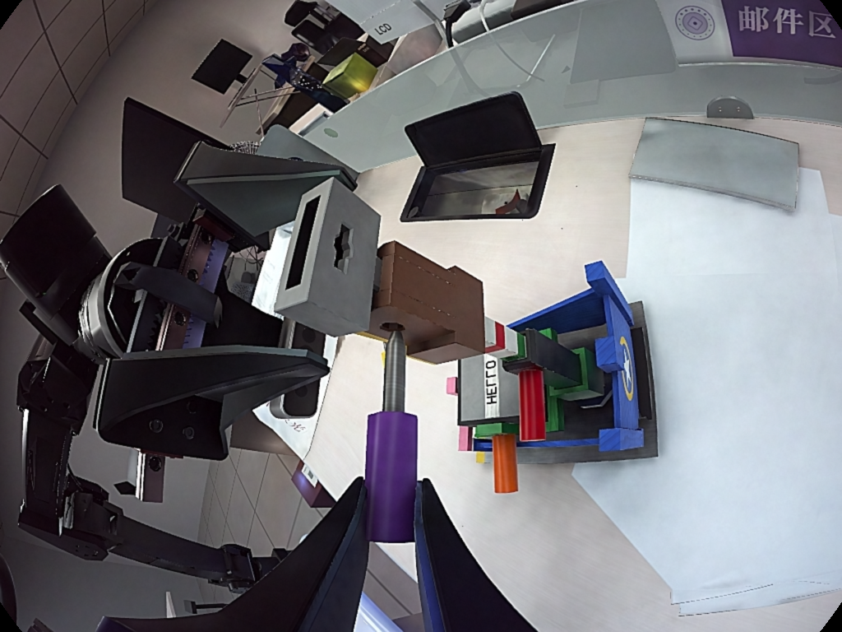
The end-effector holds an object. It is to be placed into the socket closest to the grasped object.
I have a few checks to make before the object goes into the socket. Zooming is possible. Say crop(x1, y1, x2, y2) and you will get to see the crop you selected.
crop(310, 280, 450, 420)
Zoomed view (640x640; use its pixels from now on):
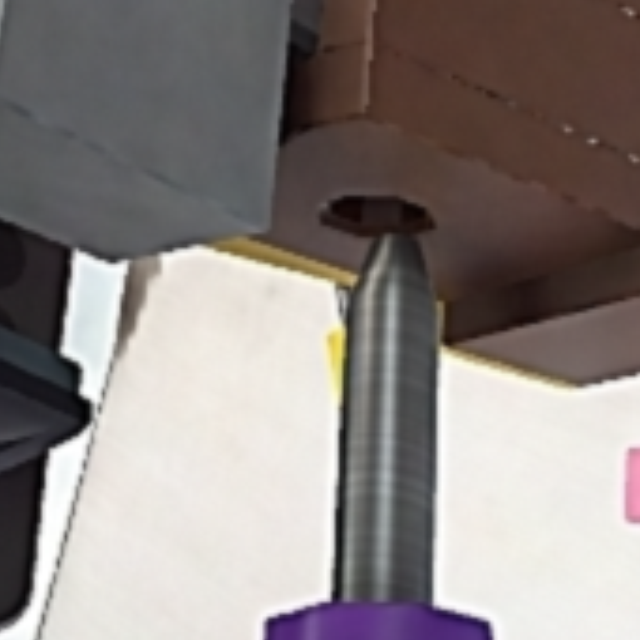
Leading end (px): [395, 242]
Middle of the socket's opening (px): [376, 216]
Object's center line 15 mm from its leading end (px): [388, 427]
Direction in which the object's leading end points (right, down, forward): [0.00, -0.85, 0.52]
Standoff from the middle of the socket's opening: 2.6 mm
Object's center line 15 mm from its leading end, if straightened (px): [384, 436]
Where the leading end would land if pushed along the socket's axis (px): [397, 210]

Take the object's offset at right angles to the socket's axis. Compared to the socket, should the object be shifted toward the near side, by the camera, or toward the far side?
Toward the far side, 1.7 mm.

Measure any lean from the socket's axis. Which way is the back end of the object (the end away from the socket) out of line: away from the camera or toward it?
Toward it

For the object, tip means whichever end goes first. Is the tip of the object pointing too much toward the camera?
No

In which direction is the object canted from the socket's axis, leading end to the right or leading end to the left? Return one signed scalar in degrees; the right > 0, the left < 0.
-1
